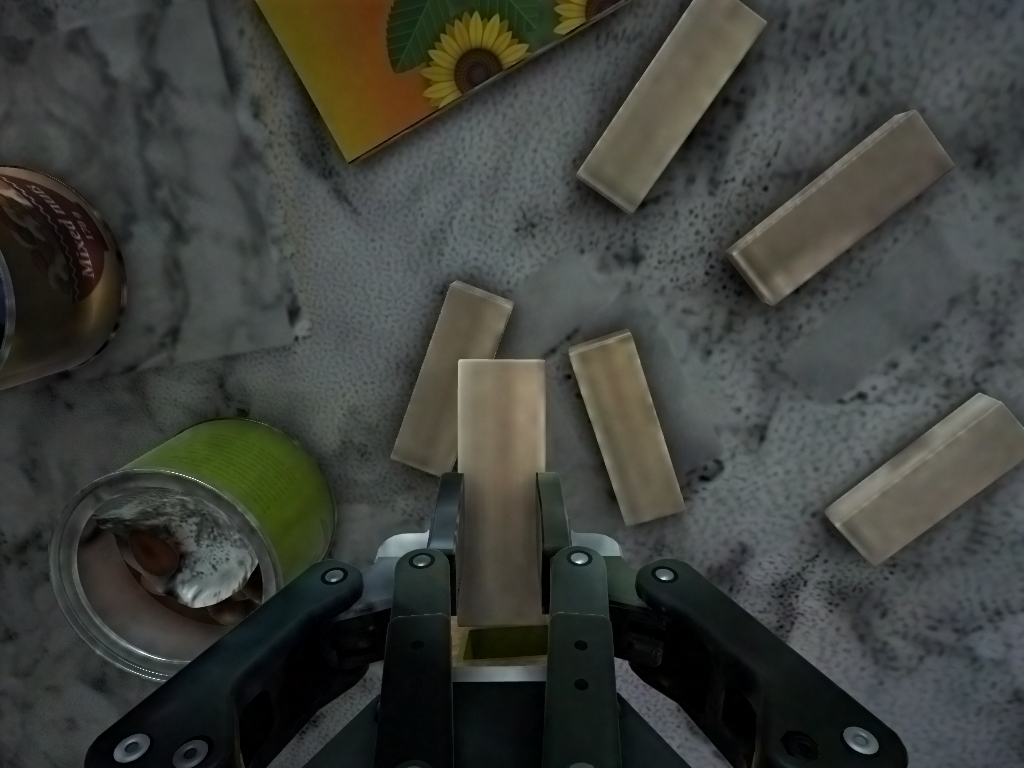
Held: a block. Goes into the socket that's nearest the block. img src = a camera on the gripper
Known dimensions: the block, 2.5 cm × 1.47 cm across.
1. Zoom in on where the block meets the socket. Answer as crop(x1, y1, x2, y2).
crop(220, 198, 790, 768)
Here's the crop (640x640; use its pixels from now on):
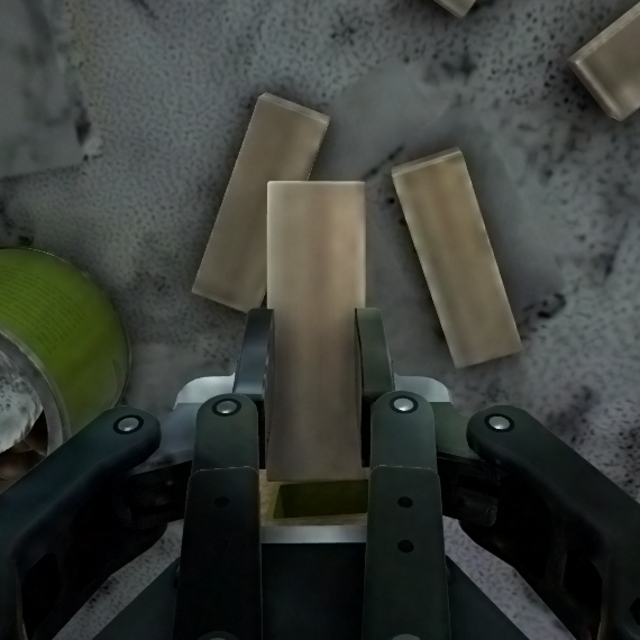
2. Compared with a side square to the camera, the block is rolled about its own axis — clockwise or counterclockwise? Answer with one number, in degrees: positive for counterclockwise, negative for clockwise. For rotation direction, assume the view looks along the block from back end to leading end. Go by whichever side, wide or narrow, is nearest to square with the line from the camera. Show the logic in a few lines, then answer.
Across its leading end, its midline runs from [266, 473] to [362, 471]
Square to the camera, that would run from [266, 472] to [362, 472]
So it's rolled about 2° counterclockwise
Answer: 2
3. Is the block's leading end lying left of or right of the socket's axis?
Left
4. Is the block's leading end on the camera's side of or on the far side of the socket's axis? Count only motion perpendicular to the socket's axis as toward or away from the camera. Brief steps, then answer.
Leading end at [315, 472], socket at [322, 498]
Gap along the axis ≈ 14.7 mm
Pushed straight in, it lands at [321, 521]
Its miss has a component of 22.7 px towards the camera
Scale that way ≈ 2.25 px/mm
Offset = 22.7 / 2.25 = 10.1 mm
Answer: Camera's side
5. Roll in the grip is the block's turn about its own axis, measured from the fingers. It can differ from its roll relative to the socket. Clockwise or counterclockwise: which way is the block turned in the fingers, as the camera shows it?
counterclockwise
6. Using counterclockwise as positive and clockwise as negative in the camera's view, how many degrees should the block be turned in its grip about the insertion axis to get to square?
-3°
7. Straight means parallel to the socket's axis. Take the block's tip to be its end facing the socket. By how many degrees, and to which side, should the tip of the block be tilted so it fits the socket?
8° to the right
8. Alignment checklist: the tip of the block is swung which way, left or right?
left
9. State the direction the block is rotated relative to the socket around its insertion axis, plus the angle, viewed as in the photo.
counterclockwise, 8°
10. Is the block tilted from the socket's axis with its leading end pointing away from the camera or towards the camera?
Towards
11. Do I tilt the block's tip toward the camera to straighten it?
No.
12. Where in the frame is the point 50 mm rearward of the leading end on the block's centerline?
[315, 279]
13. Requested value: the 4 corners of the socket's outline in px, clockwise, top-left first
[279, 484], [368, 478], [367, 513], [272, 518]
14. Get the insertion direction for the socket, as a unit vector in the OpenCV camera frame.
[0.12, 0.96, 0.23]
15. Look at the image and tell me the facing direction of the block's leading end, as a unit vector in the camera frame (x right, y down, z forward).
[0.00, 1.00, -0.01]
